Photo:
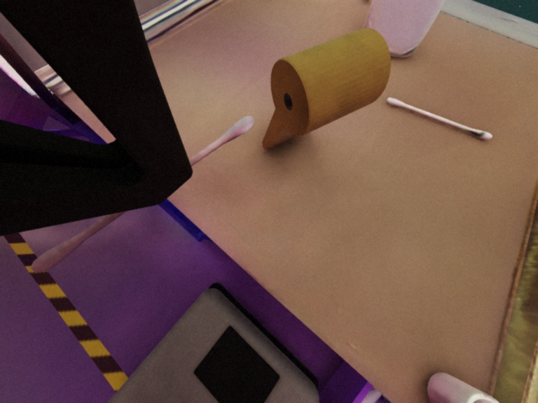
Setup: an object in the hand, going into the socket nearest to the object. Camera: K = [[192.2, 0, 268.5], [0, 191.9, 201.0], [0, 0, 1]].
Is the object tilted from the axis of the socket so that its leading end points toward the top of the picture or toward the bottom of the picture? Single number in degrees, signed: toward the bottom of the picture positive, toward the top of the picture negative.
-10

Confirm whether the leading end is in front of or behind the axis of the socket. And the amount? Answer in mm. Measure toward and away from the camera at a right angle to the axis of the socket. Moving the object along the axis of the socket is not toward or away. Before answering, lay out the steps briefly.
Leading end at (253, 118), socket at (288, 101)
Gap along the axis ≈ 17.6 mm
Pushed straight in, it lands at (299, 99)
Its miss has a component of 11.9 px toward the viewer
Scale that way ≈ 1.38 px/mm
Offset = 11.9 / 1.38 = 8.6 mm
Answer: In front, 8.6 mm

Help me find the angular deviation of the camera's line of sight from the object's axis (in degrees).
71°

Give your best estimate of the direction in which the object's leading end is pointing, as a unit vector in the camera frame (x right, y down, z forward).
[0.77, -0.61, 0.16]
